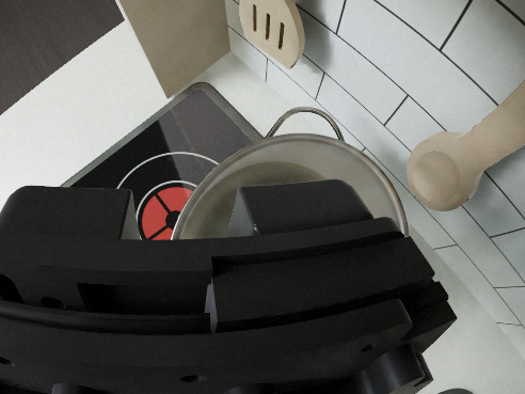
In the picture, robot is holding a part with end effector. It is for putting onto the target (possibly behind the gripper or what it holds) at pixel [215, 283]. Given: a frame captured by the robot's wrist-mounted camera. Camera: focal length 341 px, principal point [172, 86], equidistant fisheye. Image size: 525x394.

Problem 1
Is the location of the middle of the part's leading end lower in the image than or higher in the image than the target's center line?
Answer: Higher

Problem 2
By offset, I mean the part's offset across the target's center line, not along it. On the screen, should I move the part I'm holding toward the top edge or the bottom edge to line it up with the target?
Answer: bottom

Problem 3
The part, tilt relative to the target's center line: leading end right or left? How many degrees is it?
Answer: Left, 14°

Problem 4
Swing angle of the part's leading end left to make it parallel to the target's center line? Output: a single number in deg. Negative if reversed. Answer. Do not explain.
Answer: -14

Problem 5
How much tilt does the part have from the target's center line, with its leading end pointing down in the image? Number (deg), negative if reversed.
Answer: -9

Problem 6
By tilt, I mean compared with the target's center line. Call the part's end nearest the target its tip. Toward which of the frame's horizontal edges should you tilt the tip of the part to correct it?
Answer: Toward the bottom edge

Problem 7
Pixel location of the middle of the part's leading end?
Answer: [269, 254]

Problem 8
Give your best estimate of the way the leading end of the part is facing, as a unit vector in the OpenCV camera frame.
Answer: [-0.03, 0.37, 0.93]

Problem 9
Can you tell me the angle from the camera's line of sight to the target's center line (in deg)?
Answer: 6°

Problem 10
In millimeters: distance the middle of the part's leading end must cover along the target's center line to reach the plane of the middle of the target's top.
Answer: Can't tell exactly from nearly end-on: probably 25 to 51 mm. A look from the side would help.

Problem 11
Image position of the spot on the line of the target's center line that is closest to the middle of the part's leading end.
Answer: [208, 287]

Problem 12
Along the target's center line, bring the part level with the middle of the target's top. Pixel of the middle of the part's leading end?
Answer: [266, 255]
